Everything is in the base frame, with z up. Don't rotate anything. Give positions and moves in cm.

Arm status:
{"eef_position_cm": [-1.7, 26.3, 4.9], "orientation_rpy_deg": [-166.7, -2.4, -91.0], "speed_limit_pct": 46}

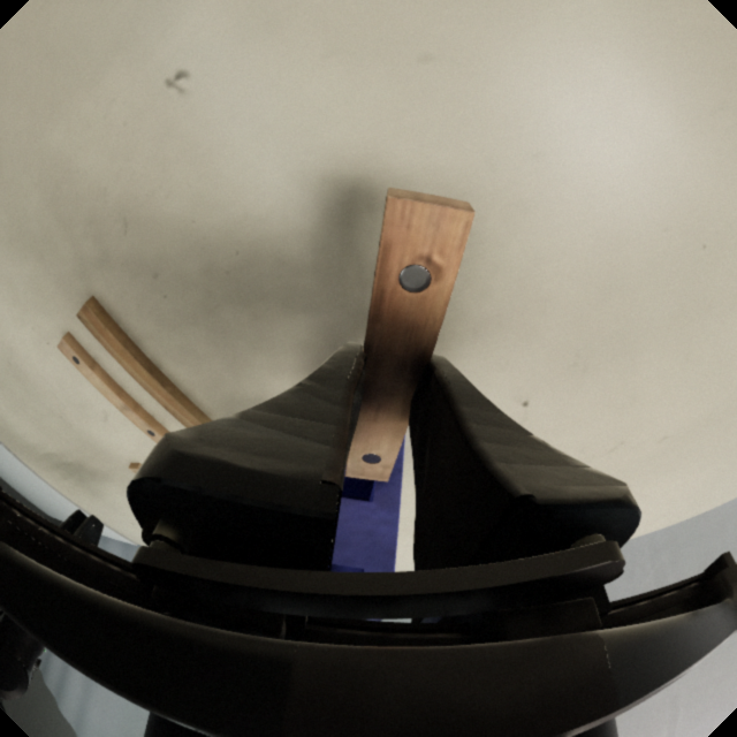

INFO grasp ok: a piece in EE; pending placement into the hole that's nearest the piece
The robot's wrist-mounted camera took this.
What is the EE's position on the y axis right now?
26.3
